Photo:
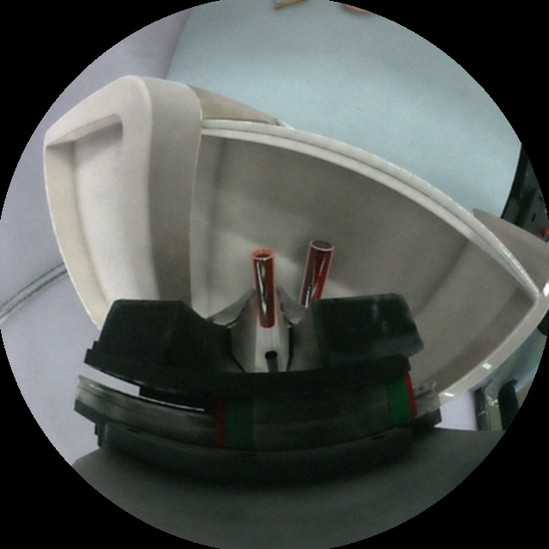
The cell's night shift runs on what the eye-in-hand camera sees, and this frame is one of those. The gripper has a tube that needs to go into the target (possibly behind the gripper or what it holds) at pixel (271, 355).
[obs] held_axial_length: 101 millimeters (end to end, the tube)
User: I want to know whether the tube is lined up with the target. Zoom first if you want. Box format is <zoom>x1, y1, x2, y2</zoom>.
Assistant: <zoom>230, 290, 330, 390</zoom>
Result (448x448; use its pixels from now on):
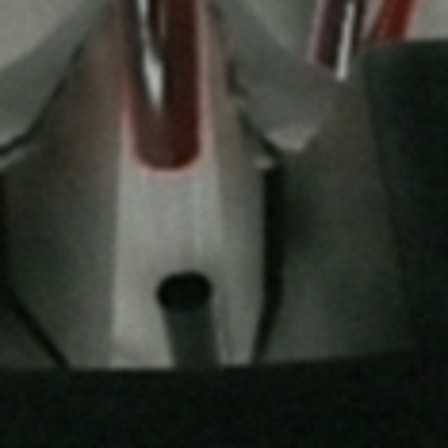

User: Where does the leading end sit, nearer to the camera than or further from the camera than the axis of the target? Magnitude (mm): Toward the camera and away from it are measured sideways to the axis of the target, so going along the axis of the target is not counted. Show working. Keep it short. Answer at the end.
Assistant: Leading end at (176, 255), target at (184, 291)
Gap along the axis ≈ 15.5 mm
Pushed straight in, it lands at (184, 299)
Its miss has a component of 8.0 px nearer to the camera
Scale that way ≈ 3.28 px/mm
Offset = 8.0 / 3.28 = 2.4 mm
Final answer: nearer, 2.4 mm

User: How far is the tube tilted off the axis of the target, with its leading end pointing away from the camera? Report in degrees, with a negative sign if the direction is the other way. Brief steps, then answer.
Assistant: If it were straight, the tube would be seen about 42° from end-on
It's seen about 35° from end-on
Its tail end leans 42 - 35 = 7° nearer to the camera, so its leading end points further from the camera
Final answer: 7

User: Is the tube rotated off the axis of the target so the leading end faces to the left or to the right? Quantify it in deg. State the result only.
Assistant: left, 3°
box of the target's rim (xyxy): [158, 272, 209, 311]
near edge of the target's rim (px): (187, 310)
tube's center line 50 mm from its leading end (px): (164, 93)
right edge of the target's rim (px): (209, 286)
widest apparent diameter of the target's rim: 51 px
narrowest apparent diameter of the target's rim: 38 px
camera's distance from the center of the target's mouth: 20.3 cm
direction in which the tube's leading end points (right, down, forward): [0.02, 0.83, 0.56]
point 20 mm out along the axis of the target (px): (173, 233)
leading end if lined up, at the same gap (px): (175, 247)
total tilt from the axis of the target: 8°
